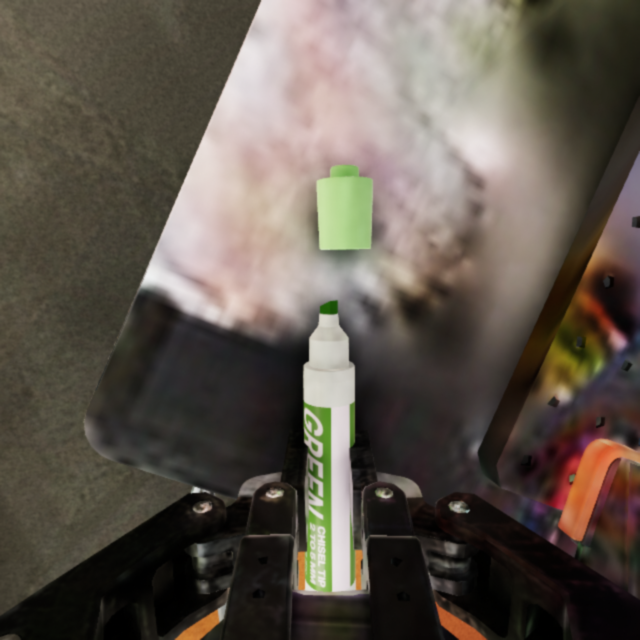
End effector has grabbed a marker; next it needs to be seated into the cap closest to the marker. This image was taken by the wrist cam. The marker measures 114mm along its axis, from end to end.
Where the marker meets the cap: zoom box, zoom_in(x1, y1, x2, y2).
zoom_in(220, 190, 400, 370)
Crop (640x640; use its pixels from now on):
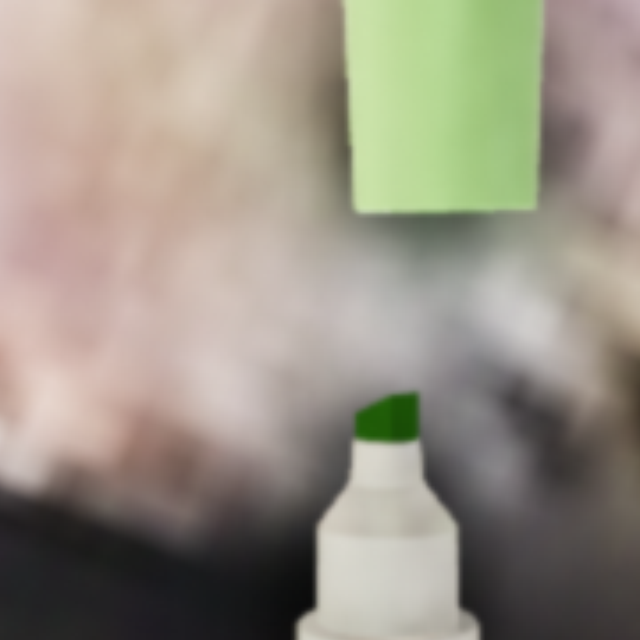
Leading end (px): (391, 391)
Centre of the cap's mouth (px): (445, 210)
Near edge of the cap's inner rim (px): (446, 210)
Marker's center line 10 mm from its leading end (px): (391, 499)
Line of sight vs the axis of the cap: 89.8°
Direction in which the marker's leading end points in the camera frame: [-0.01, -0.99, -0.15]
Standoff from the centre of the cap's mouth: 16 mm
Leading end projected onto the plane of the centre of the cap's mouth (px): (388, 211)
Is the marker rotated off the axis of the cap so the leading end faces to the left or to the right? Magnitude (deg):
0.5° right
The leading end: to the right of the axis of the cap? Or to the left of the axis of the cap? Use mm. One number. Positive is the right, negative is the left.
-5
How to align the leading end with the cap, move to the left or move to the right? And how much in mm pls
5 mm right
